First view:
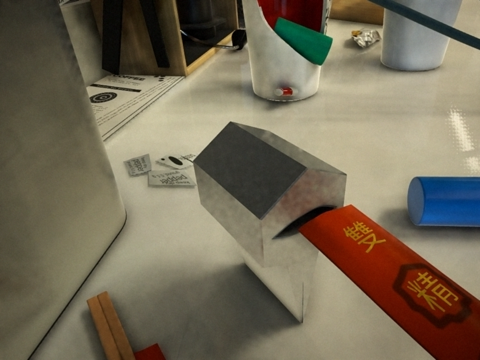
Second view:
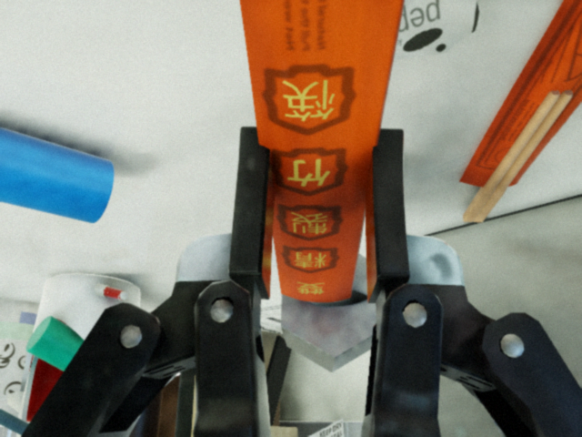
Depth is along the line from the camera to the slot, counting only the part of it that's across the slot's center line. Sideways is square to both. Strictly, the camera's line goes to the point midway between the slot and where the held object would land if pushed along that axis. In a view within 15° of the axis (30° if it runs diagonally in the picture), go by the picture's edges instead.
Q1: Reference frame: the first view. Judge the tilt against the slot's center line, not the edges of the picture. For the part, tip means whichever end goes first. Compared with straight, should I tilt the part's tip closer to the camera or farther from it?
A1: Farther from the camera.

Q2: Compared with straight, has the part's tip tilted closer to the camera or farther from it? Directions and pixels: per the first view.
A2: Closer to the camera.

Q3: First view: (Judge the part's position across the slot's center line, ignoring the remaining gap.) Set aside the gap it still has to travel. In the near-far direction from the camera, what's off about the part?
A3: It's too far from the camera.

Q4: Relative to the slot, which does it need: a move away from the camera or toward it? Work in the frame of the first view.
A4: toward

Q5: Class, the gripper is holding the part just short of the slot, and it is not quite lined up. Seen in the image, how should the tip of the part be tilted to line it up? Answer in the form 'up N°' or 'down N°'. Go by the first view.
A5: down 4.2°

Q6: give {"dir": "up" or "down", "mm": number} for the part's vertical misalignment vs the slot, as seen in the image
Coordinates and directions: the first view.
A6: {"dir": "up", "mm": 5.7}

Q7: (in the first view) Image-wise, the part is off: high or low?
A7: High
